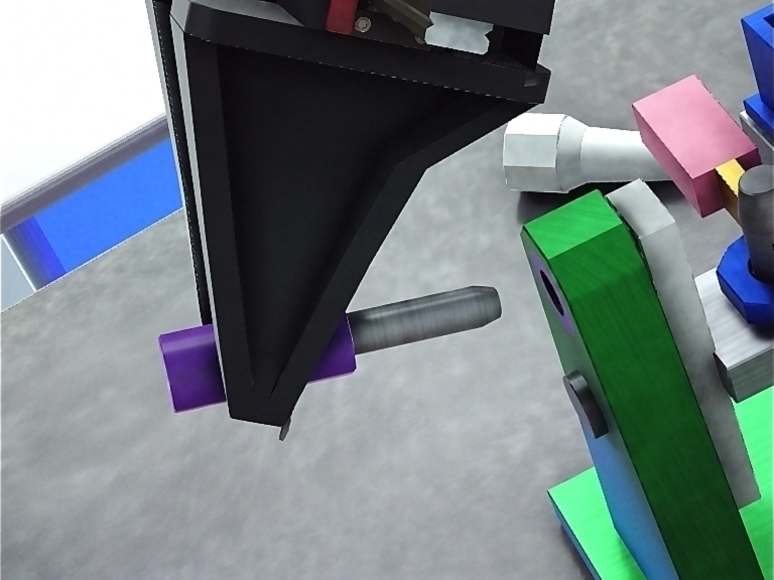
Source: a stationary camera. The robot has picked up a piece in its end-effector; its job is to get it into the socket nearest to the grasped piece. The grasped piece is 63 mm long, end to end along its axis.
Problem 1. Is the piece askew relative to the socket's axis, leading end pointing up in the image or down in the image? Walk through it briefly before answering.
Leading end at [497, 301]
50 mm back along its center line: [235, 359]
If it were straight, that would be at [259, 425]
The difference has a component of 69.0 px up in the image
At about 5.43 px/mm, that's 69.0 / 5.43 = 12.7 mm
Its back end leans asin(12.7 / 50) = 15° that way, so its leading end points down in the image
Answer: down

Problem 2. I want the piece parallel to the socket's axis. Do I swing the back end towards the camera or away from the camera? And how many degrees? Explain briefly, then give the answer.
If it were straight, the piece would be seen about 84° from end-on
It's seen about 79° from end-on
Its back end leans 84 - 79 = 5° towards the camera, so its leading end points away from the camera
Answer: away, 5°

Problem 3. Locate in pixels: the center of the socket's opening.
[552, 292]

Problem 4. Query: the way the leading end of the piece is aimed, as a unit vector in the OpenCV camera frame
[0.97, -0.21, 0.14]

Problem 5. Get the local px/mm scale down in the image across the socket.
5.3

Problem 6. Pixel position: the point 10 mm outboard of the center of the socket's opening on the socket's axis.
[505, 317]

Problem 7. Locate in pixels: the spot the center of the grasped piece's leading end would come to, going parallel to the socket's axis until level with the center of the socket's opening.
[545, 277]
